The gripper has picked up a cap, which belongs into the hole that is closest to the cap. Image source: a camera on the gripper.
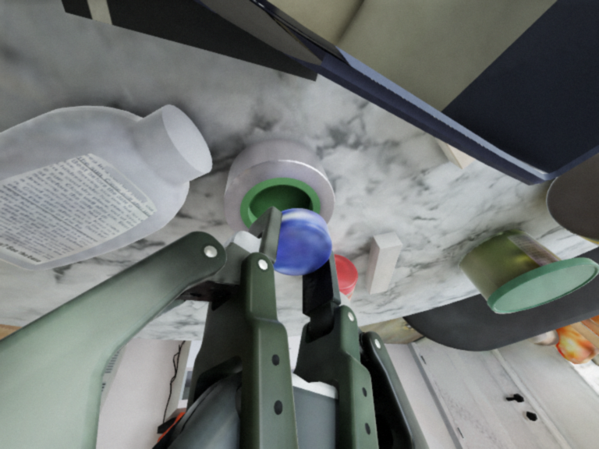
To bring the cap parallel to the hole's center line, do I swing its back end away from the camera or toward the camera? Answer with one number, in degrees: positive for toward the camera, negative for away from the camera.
-9
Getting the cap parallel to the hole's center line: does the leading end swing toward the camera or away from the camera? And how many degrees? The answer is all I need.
Toward, 9 degrees
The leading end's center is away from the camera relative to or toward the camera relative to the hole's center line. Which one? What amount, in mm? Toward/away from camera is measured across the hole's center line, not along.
Away, 3 mm
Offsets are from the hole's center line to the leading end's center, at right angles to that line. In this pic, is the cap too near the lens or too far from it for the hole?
Too far
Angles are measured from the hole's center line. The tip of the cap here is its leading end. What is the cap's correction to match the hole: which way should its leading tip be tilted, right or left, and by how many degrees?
Left, 4 degrees
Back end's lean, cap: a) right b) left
b
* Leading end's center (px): (296, 235)
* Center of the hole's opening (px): (281, 212)
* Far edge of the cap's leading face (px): (299, 258)
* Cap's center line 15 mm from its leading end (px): (297, 251)
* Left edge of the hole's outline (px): (249, 217)
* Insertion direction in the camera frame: [-0.15, -0.68, 0.72]
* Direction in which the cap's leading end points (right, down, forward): [-0.06, -0.56, 0.83]
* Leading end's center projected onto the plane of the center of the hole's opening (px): (292, 214)
